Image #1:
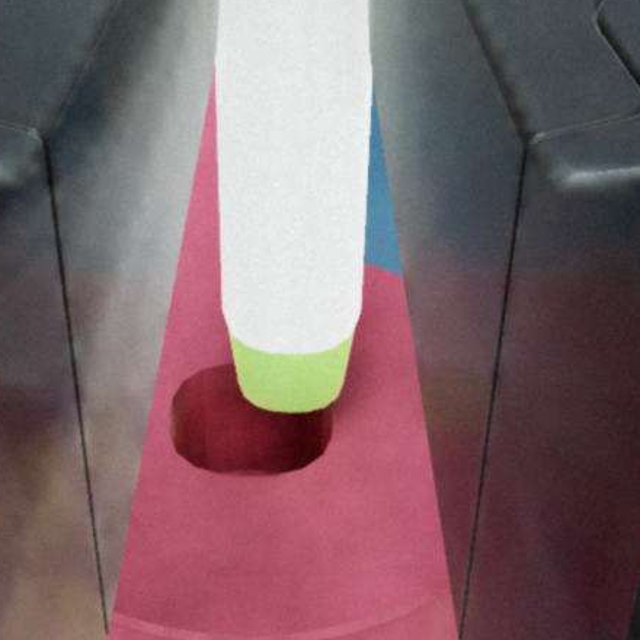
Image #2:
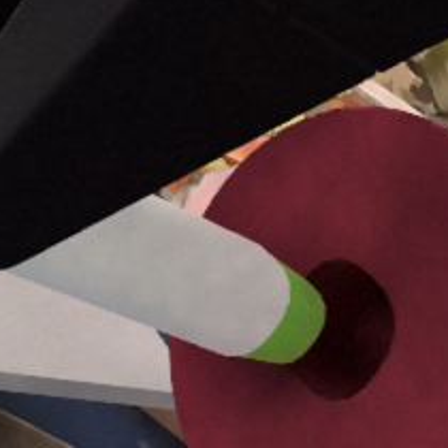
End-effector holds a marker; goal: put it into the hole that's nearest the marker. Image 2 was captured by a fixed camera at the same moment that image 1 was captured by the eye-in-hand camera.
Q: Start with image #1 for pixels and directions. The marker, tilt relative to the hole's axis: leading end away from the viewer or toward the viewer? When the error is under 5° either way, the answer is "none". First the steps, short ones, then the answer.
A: If it were straight, the marker would be seen about 48° from end-on
It's seen about 39° from end-on
Its tail end leans 48 - 39 = 9° toward the viewer, so its leading end points away from the viewer
So: away
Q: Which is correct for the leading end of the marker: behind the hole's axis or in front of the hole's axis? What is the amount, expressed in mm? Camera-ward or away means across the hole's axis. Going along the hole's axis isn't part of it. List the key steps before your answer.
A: Image #1: leading end at [290, 378], hole at [251, 417]
Image #2: leading end at [291, 320], hole at [336, 329]
Let g be the gap along the axis, d the offset away from image #1's camera, and s the offset to the right in image #1
s ≈ 3.5 mm
In image #1 it looks 3.4 mm out along the axis: 0.73 g + 0.68 d - 0.01 s = 3.4
In image #2 it looks -0.1 mm across the axis (down is positive): 0.87 d - 0.48 s = -0.1
Solving: g = 3.0 mm, d = 1.8 mm
So: behind, 1.8 mm
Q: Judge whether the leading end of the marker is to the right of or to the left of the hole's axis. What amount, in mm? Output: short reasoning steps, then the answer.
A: Leading end at [290, 378], hole at [251, 417]
Gap along the axis ≈ 3.0 mm
Pushed straight in, it lands at [290, 403]
Its miss has a component of 39.5 px to the right
Scale that way ≈ 11.38 px/mm
Offset = 39.5 / 11.38 = 3.5 mm
So: right, 3.5 mm
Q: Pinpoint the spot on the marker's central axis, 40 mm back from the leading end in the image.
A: [294, 19]
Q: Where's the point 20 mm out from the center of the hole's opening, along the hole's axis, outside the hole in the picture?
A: [248, 235]
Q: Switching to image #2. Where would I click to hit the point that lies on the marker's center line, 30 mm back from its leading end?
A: [125, 249]
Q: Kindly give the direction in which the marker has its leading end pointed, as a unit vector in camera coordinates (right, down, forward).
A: [0.59, 0.34, 0.74]
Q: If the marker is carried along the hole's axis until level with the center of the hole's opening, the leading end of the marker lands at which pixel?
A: [308, 323]
